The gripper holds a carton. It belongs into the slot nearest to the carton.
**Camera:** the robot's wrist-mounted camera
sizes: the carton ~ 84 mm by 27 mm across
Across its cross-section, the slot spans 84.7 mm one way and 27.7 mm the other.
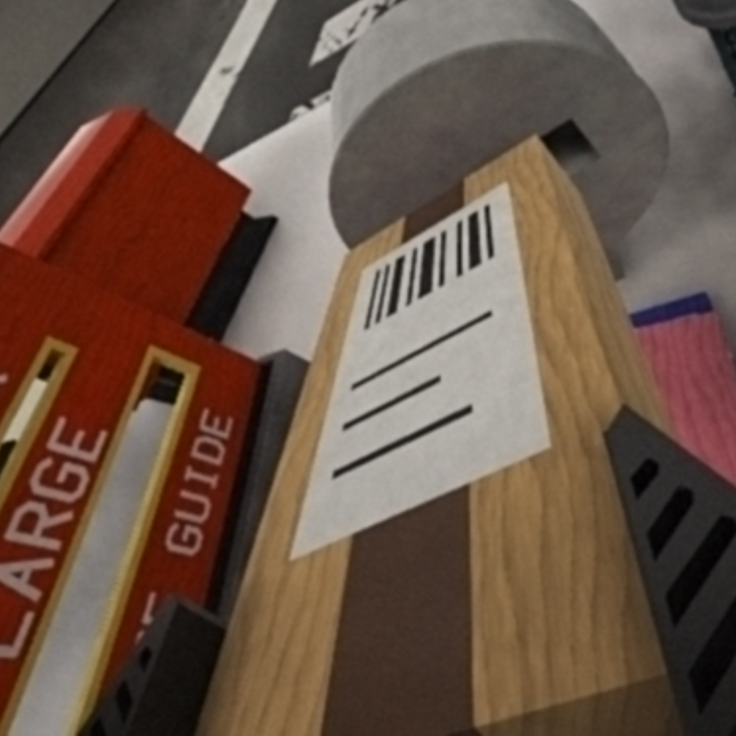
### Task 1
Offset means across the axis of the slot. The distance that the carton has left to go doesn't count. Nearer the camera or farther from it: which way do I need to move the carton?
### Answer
Farther from it.
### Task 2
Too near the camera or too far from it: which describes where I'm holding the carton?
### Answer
Too near the camera.
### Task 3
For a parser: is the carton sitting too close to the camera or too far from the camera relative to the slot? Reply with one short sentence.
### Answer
It is too close to the camera.
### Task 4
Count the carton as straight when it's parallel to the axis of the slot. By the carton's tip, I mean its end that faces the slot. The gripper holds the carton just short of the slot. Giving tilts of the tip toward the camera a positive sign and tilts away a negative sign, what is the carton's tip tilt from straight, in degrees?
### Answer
-16.4°
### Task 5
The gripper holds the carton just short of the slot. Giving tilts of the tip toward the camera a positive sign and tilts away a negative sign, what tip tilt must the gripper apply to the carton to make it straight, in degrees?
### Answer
+16.4°
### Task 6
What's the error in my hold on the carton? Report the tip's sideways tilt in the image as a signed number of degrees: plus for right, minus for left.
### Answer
6.5°
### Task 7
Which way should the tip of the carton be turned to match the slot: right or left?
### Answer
Left
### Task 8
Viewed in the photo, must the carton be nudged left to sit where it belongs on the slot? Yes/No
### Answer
No
